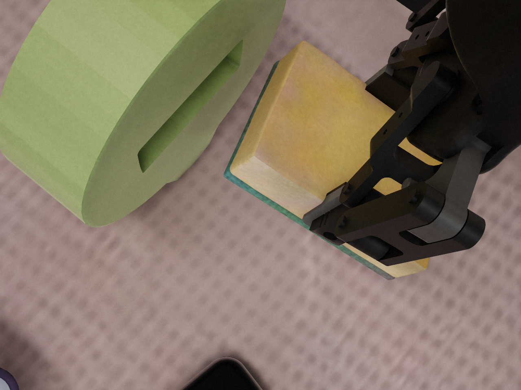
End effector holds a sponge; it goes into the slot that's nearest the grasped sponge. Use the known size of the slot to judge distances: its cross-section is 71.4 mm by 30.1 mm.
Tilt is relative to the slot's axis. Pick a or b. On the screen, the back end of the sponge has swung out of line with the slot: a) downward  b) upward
b
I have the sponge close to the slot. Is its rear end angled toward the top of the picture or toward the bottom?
Top
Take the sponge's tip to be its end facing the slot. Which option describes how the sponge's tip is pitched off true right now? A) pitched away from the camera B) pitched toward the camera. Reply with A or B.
B
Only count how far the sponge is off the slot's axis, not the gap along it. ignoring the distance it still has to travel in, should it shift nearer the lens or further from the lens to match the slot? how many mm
nearer the lens, 5.6 mm
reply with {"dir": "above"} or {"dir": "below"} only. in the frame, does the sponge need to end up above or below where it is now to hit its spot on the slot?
{"dir": "below"}
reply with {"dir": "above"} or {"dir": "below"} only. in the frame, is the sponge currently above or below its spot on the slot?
{"dir": "above"}
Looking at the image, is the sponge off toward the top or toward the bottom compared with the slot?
It's off toward the top of the image.
